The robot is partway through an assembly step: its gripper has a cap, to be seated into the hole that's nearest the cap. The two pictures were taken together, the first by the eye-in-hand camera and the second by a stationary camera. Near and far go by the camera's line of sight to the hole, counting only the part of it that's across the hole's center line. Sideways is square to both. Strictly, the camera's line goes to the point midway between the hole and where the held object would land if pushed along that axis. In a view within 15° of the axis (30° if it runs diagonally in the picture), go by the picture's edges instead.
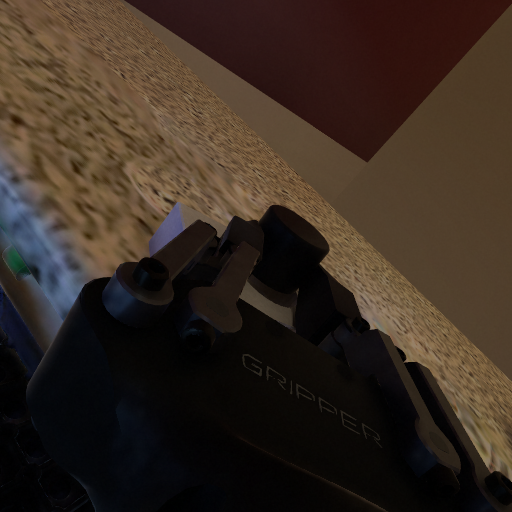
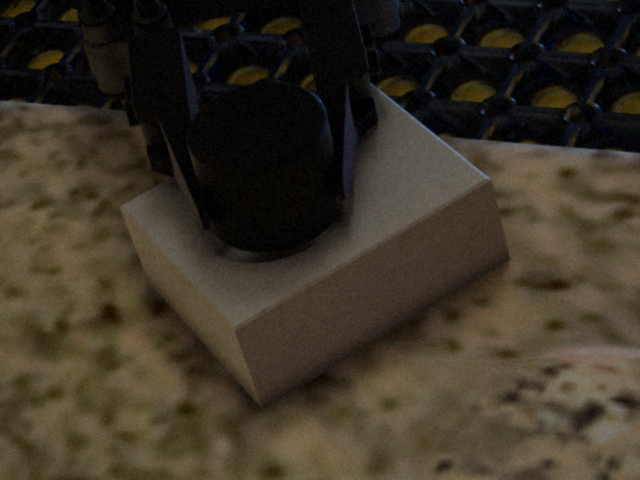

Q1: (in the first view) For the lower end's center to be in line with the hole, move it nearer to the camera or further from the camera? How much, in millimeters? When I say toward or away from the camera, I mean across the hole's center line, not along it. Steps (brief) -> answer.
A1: The first view: lower end at [268, 268], hole at [266, 276]
The second view: lower end at [275, 205], hole at [272, 208]
Let g be the gap along the axis, d the offset away from the first view's camera, and s the offset to the right in the first view
s ≈ -1.6 mm
In the first view it looks 2.8 mm out along the axis: 0.92 g + 0.38 d = 2.8
In the second view it looks 0.4 mm out along the axis: 0.78 g - 0.58 d + 0.22 s = 0.4
Solving: g = 2.3 mm, d = 1.8 mm
Answer: 1.8 mm nearer

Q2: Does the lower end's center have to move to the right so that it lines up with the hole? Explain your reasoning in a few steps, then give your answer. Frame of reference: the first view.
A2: Lower end at [268, 268], hole at [266, 276]
Gap along the axis ≈ 2.3 mm
Pushed straight in, it lands at [264, 272]
Its miss has a component of 3.7 px to the left
Scale that way ≈ 2.3 px/mm
Offset = 3.7 / 2.3 = 1.6 mm
Answer: yes

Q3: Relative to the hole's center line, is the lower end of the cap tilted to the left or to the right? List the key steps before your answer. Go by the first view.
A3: Lower end at [268, 268]
20 mm back along its center line: [295, 233]
If it were straight, that would be at [297, 235]
The difference has a component of 3.0 px to the left
At about 2.4 px/mm, that's 3.0 / 2.4 = 1.2 mm
Its rear end leans asin(1.2 / 20) = 3° that way, so its lower end points to the right
Answer: right
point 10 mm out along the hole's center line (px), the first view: [281, 260]
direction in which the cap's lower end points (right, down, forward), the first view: [-0.56, 0.74, 0.37]
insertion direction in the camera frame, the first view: [-0.61, 0.70, 0.36]
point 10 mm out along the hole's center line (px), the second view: [261, 175]
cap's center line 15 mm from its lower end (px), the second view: [263, 154]
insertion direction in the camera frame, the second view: [0.23, 0.73, 0.64]
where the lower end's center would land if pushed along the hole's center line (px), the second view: [278, 213]
